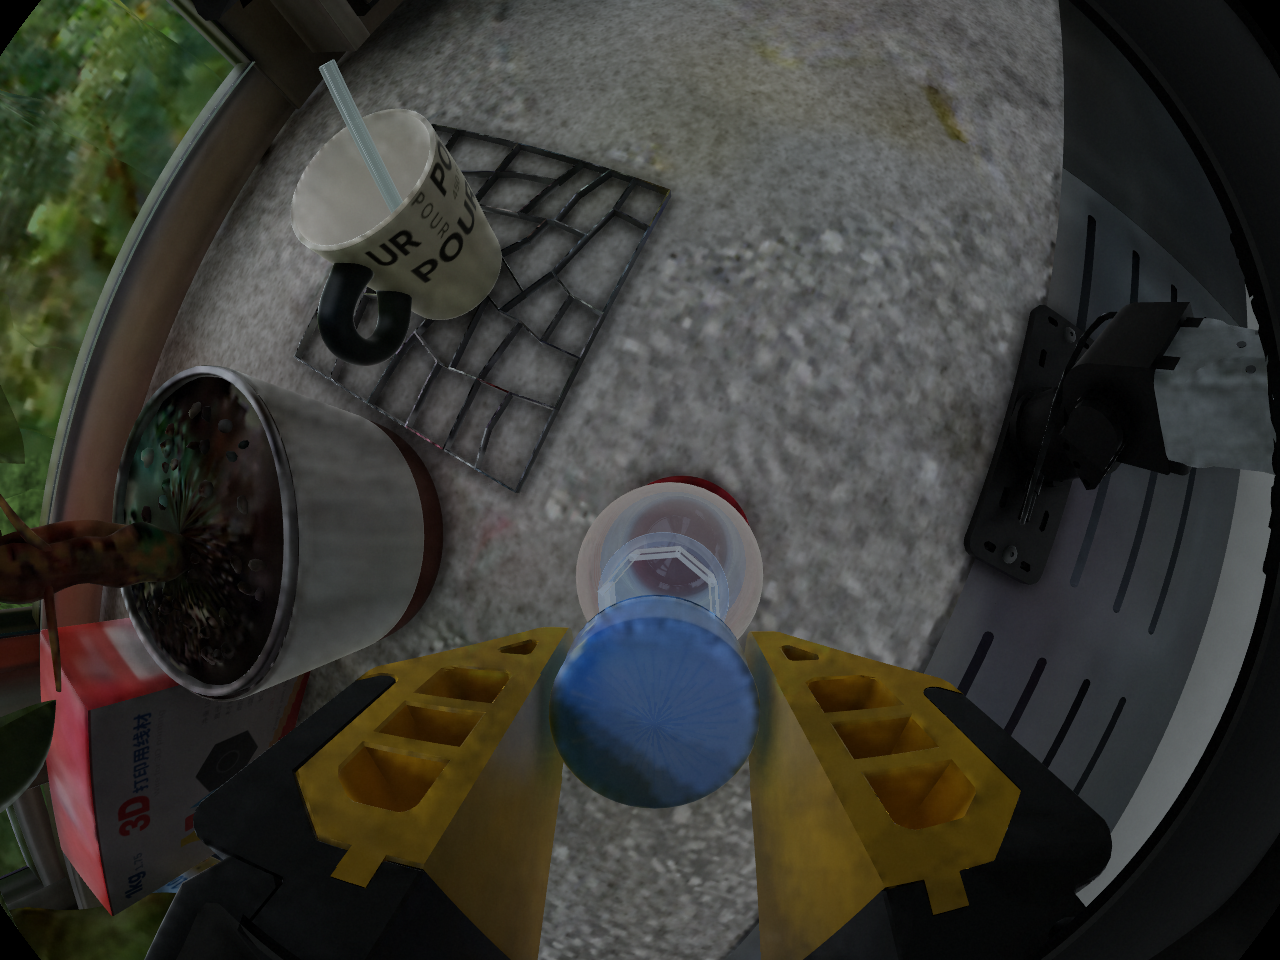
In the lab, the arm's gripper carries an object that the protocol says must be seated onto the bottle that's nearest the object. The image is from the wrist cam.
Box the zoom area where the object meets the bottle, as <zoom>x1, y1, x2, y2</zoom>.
<zoom>520, 490, 830, 800</zoom>
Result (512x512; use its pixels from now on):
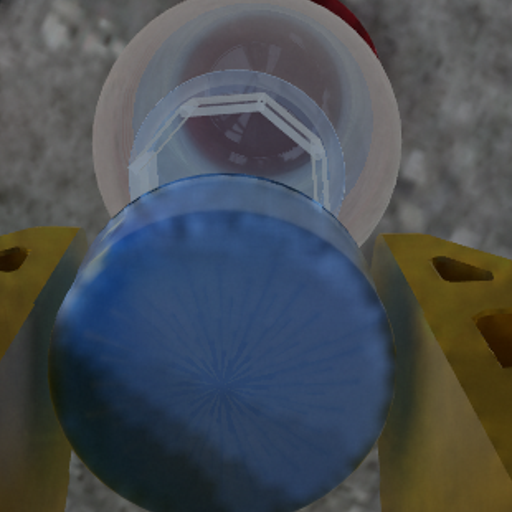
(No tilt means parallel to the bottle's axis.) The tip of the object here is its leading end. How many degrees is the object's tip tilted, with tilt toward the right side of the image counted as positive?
-2.9°
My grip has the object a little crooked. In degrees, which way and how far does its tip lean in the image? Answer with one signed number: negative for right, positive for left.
2.9°
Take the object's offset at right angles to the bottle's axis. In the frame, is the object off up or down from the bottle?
down
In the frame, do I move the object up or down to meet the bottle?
up
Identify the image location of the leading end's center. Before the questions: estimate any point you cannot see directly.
[224, 317]
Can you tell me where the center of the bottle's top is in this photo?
[229, 202]
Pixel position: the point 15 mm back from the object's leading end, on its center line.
[222, 369]
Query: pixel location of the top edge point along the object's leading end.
[224, 170]
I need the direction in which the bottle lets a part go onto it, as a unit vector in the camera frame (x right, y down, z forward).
[0.09, 0.07, 0.99]
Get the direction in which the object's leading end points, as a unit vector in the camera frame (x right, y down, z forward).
[0.04, 0.06, 1.00]
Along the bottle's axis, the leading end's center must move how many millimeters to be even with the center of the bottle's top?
Hard to tell from nearly end-on: probably 12 to 24 mm. A look from the side would settle it.
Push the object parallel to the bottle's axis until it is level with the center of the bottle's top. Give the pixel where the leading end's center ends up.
[233, 274]
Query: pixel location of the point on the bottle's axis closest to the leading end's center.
[219, 232]
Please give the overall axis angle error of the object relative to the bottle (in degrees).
3.0°
